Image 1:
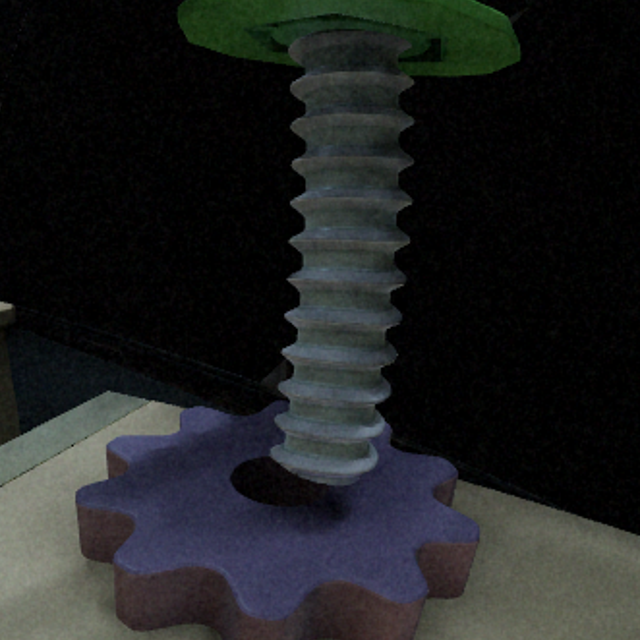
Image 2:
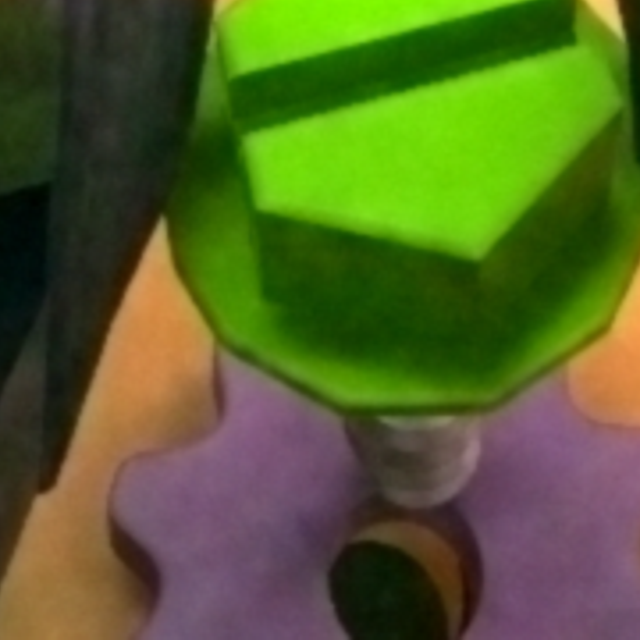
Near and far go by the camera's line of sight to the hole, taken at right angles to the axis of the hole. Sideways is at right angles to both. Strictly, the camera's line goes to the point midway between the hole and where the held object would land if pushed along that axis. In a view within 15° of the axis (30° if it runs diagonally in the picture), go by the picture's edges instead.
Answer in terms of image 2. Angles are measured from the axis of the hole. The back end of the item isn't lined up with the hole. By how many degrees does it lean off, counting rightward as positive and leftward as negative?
-5°
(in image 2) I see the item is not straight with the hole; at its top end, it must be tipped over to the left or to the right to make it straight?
It must be tipped to the right.
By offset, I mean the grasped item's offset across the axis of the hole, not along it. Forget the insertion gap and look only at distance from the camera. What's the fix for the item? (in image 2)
Move it toward the camera.
